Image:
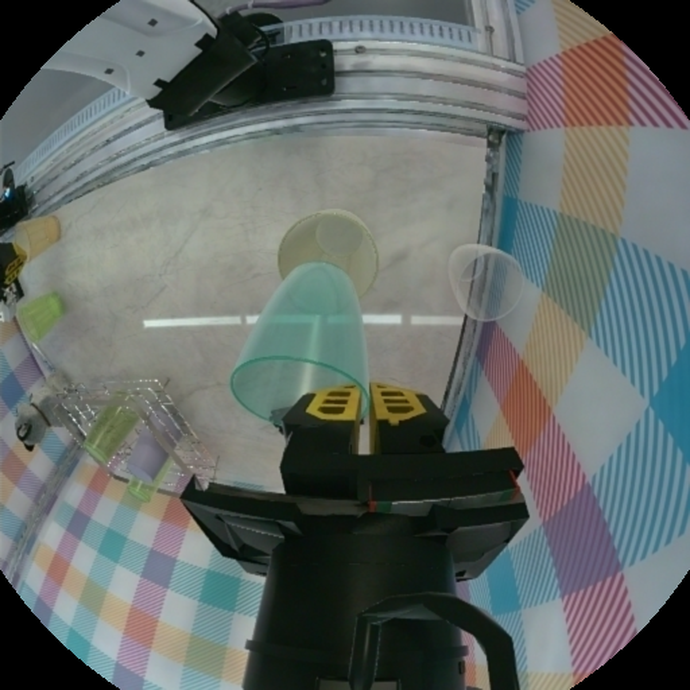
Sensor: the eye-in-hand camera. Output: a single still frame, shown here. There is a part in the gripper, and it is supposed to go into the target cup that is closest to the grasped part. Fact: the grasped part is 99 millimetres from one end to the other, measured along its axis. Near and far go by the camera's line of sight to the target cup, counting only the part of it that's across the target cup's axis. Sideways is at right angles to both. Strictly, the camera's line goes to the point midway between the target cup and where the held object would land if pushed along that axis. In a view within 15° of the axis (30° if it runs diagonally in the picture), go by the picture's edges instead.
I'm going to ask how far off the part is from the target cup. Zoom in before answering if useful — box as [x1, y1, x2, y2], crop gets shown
[160, 140, 470, 450]
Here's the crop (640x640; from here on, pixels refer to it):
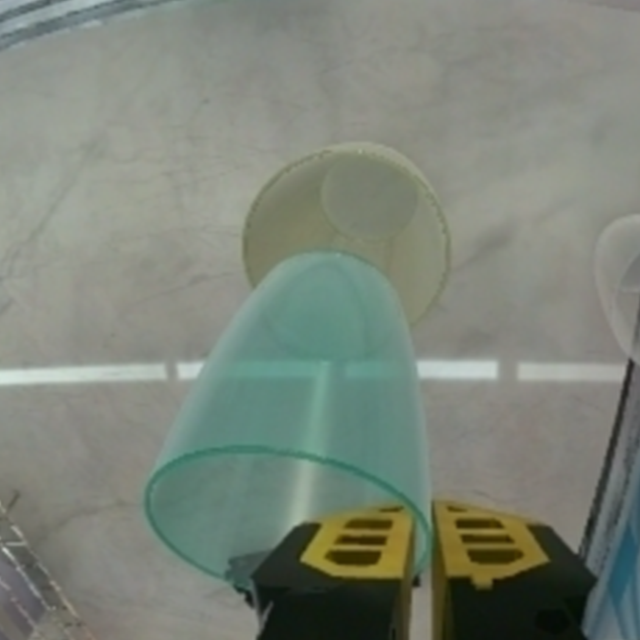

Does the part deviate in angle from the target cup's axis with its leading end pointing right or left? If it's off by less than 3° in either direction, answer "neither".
left

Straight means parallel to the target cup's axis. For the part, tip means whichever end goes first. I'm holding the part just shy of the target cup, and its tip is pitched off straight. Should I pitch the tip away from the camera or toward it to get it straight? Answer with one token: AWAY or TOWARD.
AWAY

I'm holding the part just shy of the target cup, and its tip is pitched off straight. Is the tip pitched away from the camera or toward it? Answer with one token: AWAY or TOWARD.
TOWARD

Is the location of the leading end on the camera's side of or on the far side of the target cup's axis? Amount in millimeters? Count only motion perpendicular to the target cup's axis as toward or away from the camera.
far side, 18 mm

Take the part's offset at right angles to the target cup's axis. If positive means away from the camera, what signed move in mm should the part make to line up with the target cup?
-18 mm

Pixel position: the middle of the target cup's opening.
[344, 254]

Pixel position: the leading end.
[330, 306]

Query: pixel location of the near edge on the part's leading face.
[353, 251]

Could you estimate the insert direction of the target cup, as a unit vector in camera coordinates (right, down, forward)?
[0.06, -0.55, 0.83]

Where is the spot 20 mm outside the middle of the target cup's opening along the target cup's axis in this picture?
[337, 271]

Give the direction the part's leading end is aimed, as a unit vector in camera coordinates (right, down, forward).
[0.06, -0.76, 0.65]

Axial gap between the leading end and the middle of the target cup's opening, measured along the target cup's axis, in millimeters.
Hard to tell at this size: about 5 to 28 mm. A closer look would help.

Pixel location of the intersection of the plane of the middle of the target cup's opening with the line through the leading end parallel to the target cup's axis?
[333, 297]
